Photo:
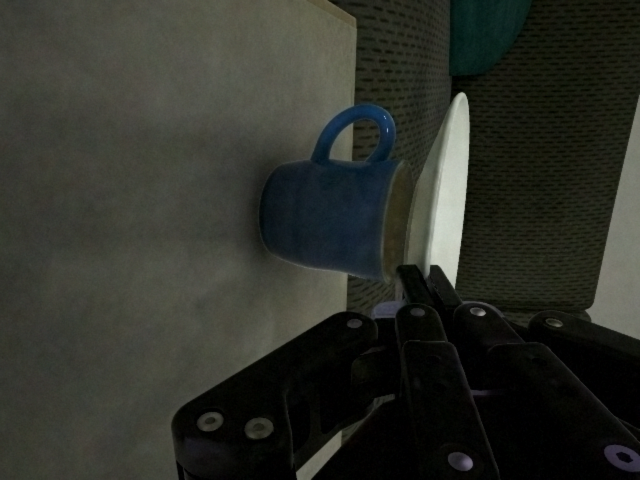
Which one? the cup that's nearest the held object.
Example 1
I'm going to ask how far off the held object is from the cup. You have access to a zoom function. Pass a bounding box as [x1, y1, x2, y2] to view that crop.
[250, 120, 530, 400]
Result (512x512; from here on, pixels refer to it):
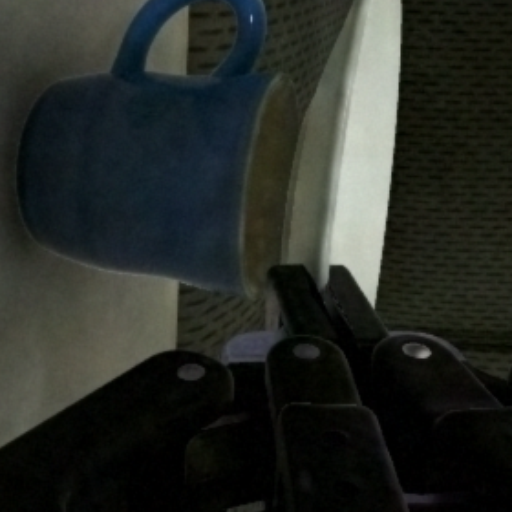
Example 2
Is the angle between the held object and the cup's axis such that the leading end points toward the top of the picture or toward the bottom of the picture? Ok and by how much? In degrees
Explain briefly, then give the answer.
Leading end at [307, 217]
10 mm back along its center line: [344, 221]
If it were straight, that would be at [344, 221]
The difference has a component of 0.3 px toward the top of the picture
At about 3.68 px/mm, that's 0.3 / 3.68 = 0.1 mm
Its back end leans asin(0.1 / 10) = 1° that way, so its leading end points toward the bottom of the picture
Answer: 1 deg down
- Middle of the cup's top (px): [274, 187]
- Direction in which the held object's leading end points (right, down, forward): [-0.92, -0.11, 0.37]
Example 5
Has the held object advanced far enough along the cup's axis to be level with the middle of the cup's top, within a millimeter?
No
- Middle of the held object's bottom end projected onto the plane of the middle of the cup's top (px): [275, 213]
